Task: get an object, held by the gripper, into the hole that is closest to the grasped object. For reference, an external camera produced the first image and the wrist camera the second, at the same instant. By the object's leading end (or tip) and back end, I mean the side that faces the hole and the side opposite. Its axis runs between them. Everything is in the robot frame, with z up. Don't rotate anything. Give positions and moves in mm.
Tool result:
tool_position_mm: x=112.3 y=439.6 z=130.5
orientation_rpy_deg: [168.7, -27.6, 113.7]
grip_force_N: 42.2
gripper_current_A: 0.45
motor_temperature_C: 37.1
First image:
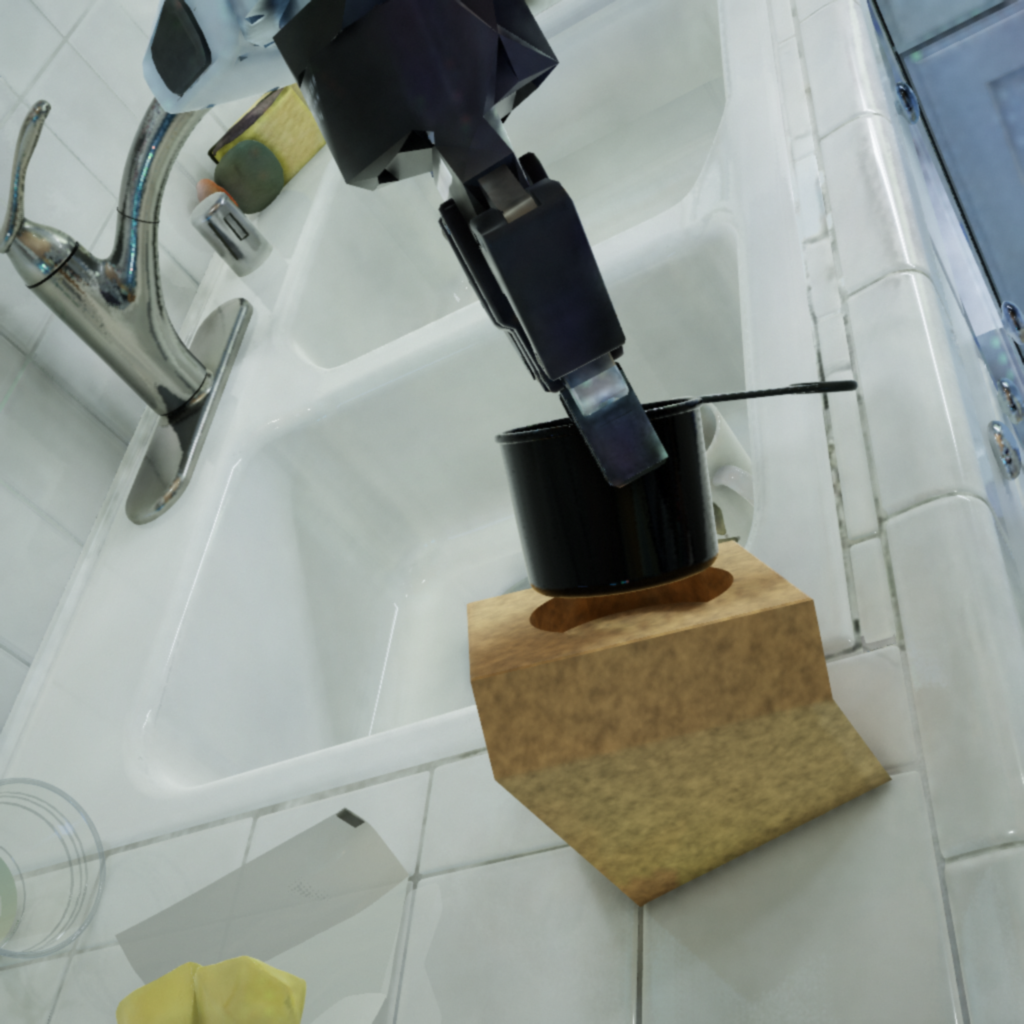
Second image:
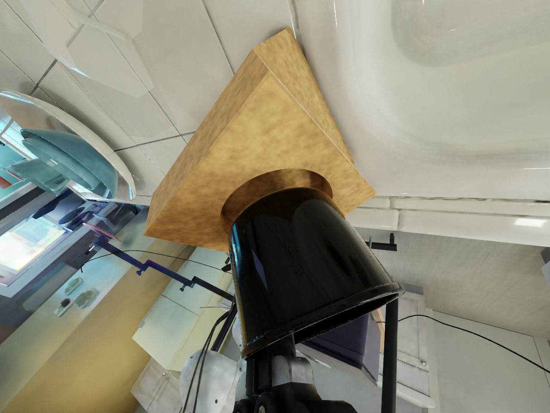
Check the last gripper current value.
0.45 A

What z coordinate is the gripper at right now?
130.5

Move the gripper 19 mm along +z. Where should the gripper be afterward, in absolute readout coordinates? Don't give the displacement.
x=112.3 y=439.6 z=149.5
